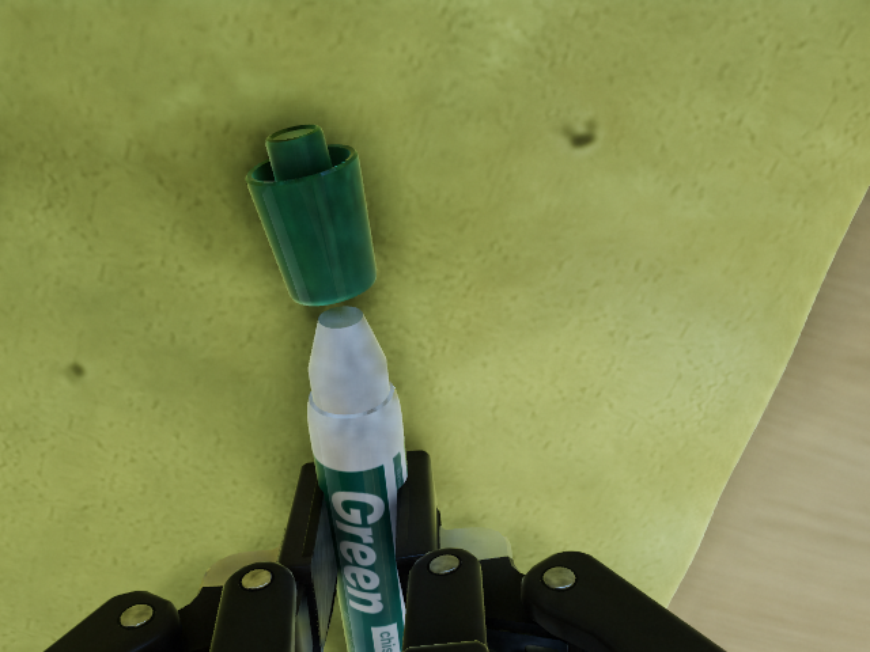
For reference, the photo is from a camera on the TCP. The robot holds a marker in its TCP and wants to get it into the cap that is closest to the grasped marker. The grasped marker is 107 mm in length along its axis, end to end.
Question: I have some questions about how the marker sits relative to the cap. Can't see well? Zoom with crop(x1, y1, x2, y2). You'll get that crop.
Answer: crop(210, 170, 530, 490)
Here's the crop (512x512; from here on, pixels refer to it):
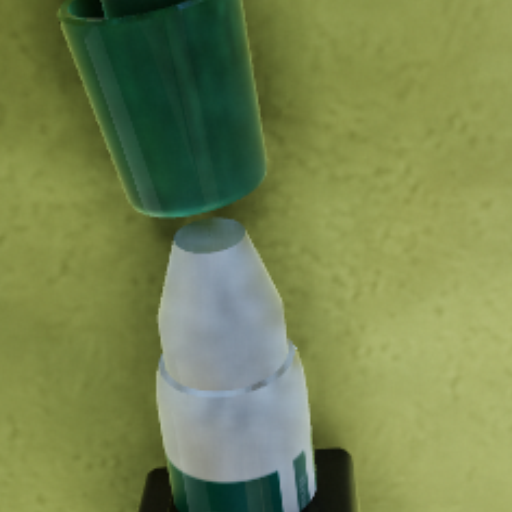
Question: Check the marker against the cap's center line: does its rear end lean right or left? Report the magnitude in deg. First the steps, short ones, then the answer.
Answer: Leading end at (209, 235)
30 mm back along its center line: (239, 448)
If it were straight, that would be at (268, 452)
The difference has a component of 26.7 px left
At about 8.28 px/mm, that's 26.7 / 8.28 = 3.2 mm
Its rear end leans asin(3.2 / 30) = 6° that way, so its leading end points right
Answer: 6° left
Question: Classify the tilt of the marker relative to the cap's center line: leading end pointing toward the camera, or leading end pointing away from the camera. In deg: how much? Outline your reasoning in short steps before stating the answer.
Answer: Leading end at (209, 235)
30 mm back along its center line: (239, 448)
If it were straight, that would be at (268, 452)
The difference has a component of 9.4 px away from the camera
At about 4.65 px/mm, that's 9.4 / 4.65 = 2.0 mm
Its rear end leans asin(2.0 / 30) = 4° that way, so its leading end points toward the camera
Answer: 4° toward
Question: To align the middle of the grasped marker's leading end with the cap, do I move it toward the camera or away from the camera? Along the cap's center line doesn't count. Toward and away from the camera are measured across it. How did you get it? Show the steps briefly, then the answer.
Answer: Leading end at (209, 235), cap at (198, 184)
Gap along the axis ≈ 4.7 mm
Pushed straight in, it lands at (199, 197)
Its miss has a component of 12.3 px toward the camera
Scale that way ≈ 3.57 px/mm
Offset = 12.3 / 3.57 = 3.4 mm
Answer: away
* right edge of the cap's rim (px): (262, 168)
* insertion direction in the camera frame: [-0.19, -0.87, -0.46]
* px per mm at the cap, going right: 9.0
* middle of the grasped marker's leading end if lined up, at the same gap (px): (208, 222)
